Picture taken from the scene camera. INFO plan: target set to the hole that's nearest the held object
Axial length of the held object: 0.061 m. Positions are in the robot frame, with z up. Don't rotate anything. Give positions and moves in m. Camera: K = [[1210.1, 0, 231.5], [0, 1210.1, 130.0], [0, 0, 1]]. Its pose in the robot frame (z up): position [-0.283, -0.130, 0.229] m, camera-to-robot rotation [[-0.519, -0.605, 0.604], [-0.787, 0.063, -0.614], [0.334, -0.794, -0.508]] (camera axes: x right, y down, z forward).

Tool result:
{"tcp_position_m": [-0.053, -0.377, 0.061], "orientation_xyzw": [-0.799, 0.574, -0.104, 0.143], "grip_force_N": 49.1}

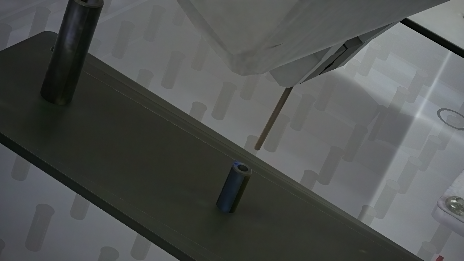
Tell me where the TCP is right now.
[-0.053, -0.377, 0.061]
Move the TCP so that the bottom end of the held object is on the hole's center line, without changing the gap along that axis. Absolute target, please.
[-0.054, -0.374, 0.061]
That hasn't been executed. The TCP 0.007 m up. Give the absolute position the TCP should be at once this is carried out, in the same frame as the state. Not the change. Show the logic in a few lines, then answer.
Now at [-0.053, -0.377, 0.061]
Move by [0.000, 0.000, 0.007]
x: -0.053 + 0.000 = -0.053
y: -0.377 + 0.000 = -0.377
z: 0.061 + 0.007 = 0.068
So: [-0.053, -0.377, 0.068]
